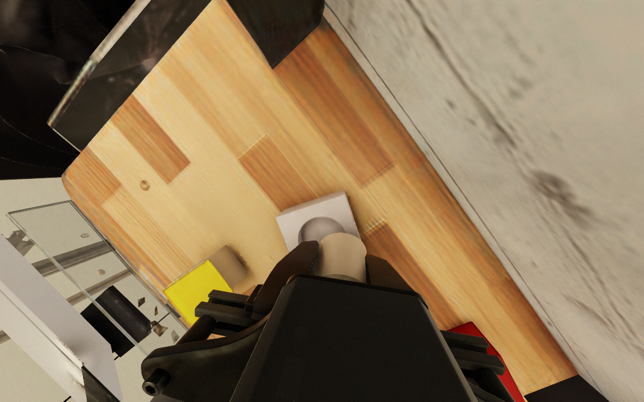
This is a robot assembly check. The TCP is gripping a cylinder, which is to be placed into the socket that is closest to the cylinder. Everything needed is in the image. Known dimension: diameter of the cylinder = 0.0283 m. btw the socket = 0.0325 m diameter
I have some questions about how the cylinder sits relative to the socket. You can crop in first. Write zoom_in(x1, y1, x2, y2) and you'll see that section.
zoom_in(250, 140, 420, 310)
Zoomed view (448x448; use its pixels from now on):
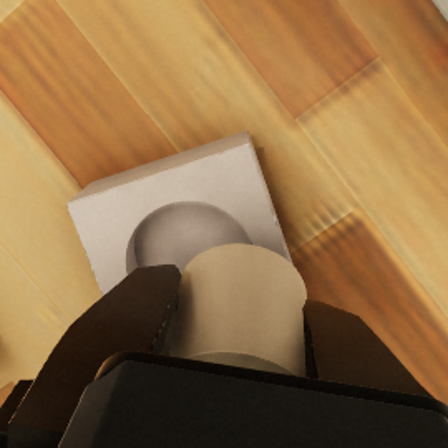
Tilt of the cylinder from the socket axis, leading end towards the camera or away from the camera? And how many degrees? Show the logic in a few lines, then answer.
If it were straight, the cylinder would be seen about 25° from end-on
It's seen about 43° from end-on
Its tail end leans 43 - 25 = 18° away from the camera, so its leading end points towards the camera
Answer: Towards, 18 degrees
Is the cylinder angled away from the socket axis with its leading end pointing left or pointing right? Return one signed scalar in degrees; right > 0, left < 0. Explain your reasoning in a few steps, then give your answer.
Leading end at (241, 293)
10 mm back along its center line: (239, 326)
If it were straight, that would be at (242, 314)
The difference has a component of 1.3 px left
At about 4.89 px/mm, that's 1.3 / 4.89 = 0.3 mm
Its tail end leans asin(0.3 / 10) = 2° that way, so its leading end points right
Answer: 2
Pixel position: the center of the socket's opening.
(190, 264)
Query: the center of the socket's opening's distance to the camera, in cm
13.1 cm
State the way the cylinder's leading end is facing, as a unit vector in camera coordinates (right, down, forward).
[0.14, -0.47, 0.87]
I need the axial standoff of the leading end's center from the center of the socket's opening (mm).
12.0 mm
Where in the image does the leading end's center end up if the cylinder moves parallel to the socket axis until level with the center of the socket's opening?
(240, 271)
